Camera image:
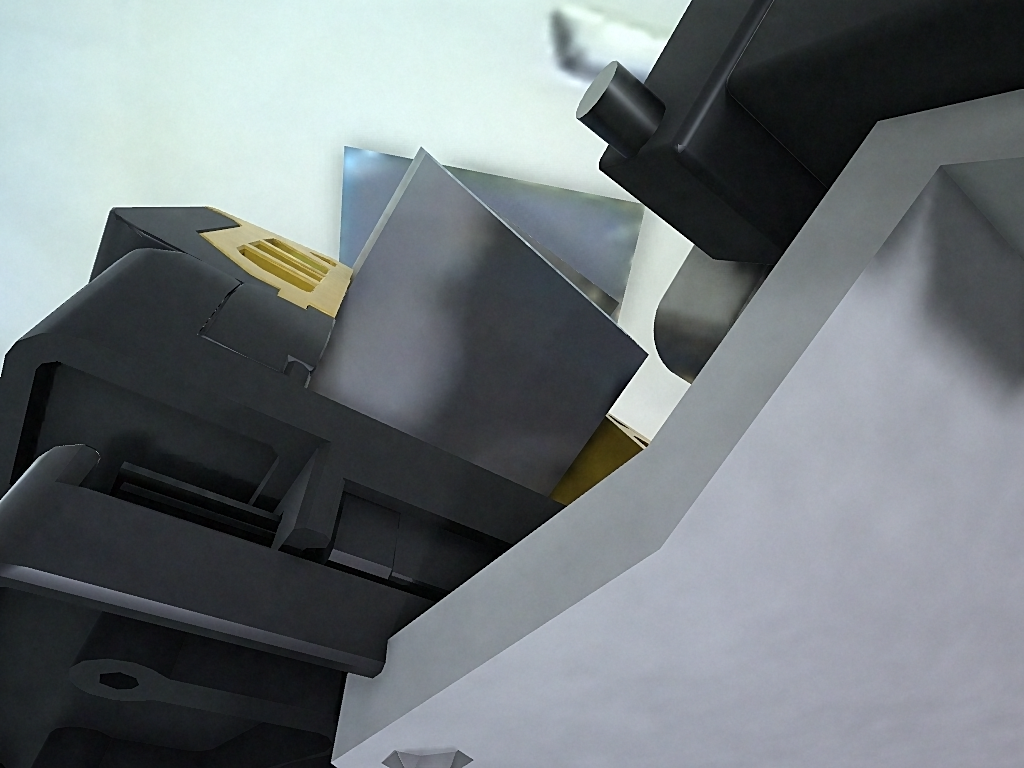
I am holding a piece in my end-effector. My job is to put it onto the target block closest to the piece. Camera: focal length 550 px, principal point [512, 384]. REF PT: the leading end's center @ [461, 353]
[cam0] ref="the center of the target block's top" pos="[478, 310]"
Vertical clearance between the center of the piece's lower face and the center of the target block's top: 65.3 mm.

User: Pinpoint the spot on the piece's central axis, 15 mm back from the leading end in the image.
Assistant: [468, 377]

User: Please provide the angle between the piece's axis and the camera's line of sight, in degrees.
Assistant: 23.6

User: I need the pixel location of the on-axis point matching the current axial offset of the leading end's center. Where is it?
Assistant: [492, 367]

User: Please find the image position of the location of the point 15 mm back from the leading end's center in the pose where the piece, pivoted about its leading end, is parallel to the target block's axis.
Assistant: [463, 372]

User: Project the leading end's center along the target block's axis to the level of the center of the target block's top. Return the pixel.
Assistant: [456, 300]

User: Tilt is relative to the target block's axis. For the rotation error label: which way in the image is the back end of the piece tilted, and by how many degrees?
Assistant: Right, 4.0°

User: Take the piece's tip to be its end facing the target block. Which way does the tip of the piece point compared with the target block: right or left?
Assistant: Left

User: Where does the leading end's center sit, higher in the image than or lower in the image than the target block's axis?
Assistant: higher

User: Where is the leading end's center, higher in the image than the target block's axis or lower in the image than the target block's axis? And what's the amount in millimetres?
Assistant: 4.3 mm higher

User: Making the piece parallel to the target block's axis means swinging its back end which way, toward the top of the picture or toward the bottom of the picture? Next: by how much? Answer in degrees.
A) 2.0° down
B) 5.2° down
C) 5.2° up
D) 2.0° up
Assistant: C

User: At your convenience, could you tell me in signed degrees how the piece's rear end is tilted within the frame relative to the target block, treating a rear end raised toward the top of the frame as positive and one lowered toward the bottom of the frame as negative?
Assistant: -5.2°
